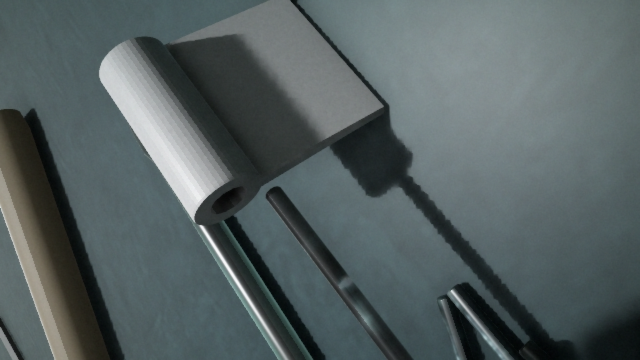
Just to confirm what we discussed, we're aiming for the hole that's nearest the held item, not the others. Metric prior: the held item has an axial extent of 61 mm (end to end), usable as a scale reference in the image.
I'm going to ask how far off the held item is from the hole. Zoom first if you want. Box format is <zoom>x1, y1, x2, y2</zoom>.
<zoom>190, 110, 380, 300</zoom>
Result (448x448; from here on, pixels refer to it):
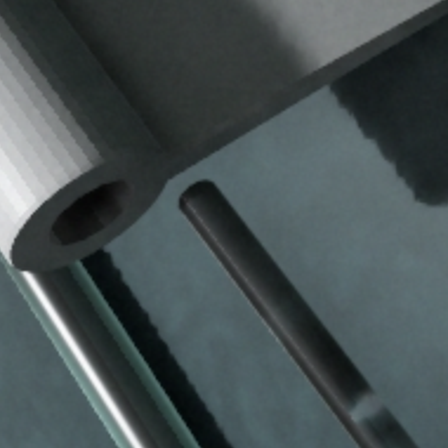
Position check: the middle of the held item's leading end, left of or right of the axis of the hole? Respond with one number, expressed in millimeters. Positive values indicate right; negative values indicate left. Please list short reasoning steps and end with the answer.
Leading end at (192, 191), hole at (92, 213)
Gap along the axis ≈ 3.3 mm
Pushed straight in, it lands at (174, 166)
Its miss has a component of 94.2 px right
Scale that way ≈ 10.29 px/mm
Offset = 94.2 / 10.29 = 9.2 mm
So: 9.2
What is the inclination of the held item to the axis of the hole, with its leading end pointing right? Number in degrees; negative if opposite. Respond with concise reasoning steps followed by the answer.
Leading end at (192, 191)
30 mm back along its center line: (380, 436)
If it were straight, that would be at (376, 439)
The difference has a component of 4.8 px right
At about 11.05 px/mm, that's 4.8 / 11.05 = 0.4 mm
Its back end leans asin(0.4 / 30) = 1° that way, so its leading end points left
So: -1
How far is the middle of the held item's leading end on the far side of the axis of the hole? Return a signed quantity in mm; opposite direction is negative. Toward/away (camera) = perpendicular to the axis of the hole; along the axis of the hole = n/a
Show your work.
Leading end at (192, 191), hole at (92, 213)
Gap along the axis ≈ 3.3 mm
Pushed straight in, it lands at (174, 166)
Its miss has a component of 9.6 px away from the camera
Scale that way ≈ 3.96 px/mm
Offset = 9.6 / 3.96 = 2.4 mm
So: 2.4
